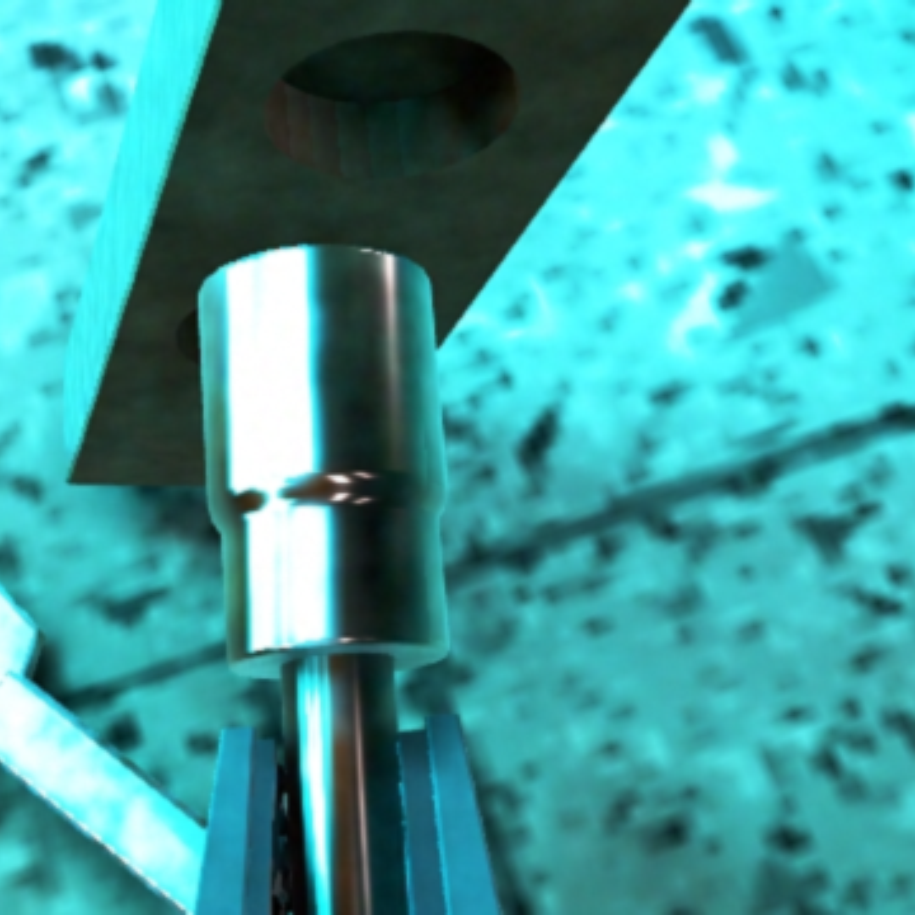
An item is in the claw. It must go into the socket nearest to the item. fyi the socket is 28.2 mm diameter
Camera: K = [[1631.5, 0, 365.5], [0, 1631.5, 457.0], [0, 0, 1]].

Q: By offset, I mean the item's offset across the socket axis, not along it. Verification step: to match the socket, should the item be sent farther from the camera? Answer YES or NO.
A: NO
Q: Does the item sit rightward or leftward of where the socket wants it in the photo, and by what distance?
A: Leftward, 10.6 mm
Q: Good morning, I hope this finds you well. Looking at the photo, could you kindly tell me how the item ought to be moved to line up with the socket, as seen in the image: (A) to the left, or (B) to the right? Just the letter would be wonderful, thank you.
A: B
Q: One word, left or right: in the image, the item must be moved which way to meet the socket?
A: right
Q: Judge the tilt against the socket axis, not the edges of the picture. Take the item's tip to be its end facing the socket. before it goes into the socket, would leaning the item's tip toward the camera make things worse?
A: yes
